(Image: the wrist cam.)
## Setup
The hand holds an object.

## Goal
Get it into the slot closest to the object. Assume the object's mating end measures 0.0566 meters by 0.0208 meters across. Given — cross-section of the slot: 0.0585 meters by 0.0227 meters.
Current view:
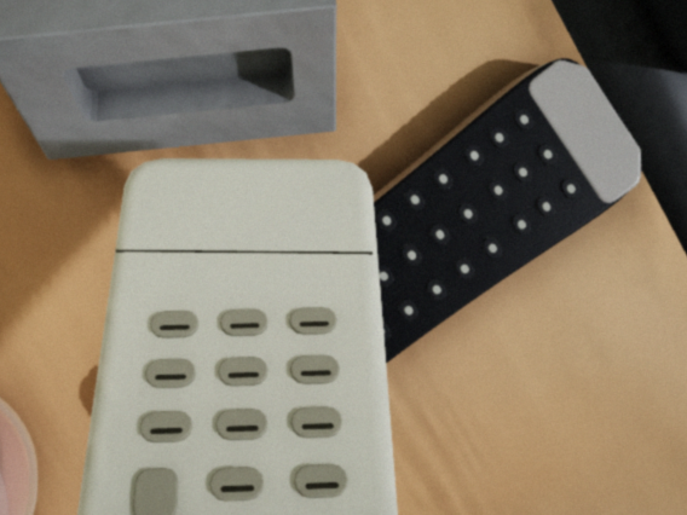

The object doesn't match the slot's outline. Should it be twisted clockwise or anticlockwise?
anticlockwise
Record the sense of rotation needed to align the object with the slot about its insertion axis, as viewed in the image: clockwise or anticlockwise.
anticlockwise
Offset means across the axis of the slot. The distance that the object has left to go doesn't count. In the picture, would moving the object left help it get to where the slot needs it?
Yes
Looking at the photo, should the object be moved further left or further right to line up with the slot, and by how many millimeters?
Further left, 15.6 mm
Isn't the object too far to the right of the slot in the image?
Yes
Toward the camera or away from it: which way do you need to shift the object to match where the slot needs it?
Away
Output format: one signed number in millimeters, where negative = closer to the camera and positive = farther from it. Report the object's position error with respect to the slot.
-3.9
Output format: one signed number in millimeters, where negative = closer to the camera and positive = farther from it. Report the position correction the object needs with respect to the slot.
3.9
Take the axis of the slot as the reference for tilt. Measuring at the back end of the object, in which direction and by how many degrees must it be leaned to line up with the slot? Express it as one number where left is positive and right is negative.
-5°
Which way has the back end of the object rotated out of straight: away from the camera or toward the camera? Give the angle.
Toward the camera, 5°
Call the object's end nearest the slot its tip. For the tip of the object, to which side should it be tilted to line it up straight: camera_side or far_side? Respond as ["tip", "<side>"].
["tip", "camera_side"]
